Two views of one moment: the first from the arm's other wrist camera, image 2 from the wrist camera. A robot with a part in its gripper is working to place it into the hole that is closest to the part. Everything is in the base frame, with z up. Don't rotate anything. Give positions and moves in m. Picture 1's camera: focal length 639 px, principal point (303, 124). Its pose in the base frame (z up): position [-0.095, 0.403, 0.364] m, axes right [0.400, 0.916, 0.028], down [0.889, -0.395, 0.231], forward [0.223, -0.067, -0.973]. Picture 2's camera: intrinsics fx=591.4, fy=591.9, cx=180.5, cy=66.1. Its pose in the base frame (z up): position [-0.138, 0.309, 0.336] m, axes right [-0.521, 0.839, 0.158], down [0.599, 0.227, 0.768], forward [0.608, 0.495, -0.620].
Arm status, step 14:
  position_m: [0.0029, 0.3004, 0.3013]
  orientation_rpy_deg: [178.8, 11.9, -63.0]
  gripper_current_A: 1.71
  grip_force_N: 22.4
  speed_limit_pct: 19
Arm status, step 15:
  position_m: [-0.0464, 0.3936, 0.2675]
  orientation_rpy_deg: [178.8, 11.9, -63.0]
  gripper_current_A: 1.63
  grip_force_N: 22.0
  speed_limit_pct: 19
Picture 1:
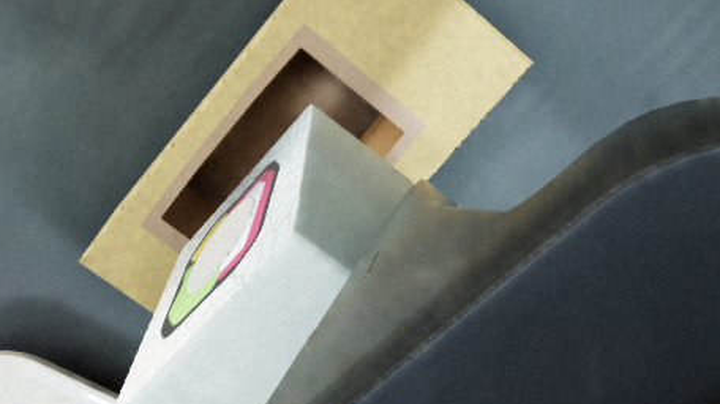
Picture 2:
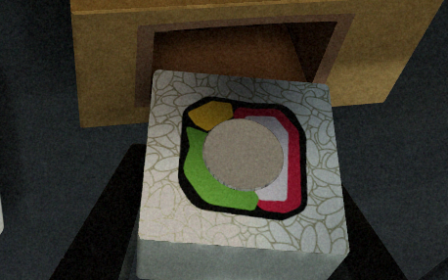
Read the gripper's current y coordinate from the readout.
0.3936 m
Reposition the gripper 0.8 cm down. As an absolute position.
[-0.0464, 0.3936, 0.2595]
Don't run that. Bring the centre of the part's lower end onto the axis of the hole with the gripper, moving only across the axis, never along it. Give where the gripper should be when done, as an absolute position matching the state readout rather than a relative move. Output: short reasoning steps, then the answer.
Now at [-0.0464, 0.3936, 0.2675]
Move by [-0.0049, 0.0001, 0.0000]
x: -0.0464 - 0.0049 = -0.0513
y: 0.3936 + 0.0001 = 0.3937
z: 0.2675 + 0.0000 = 0.2675
Answer: [-0.0513, 0.3937, 0.2675]
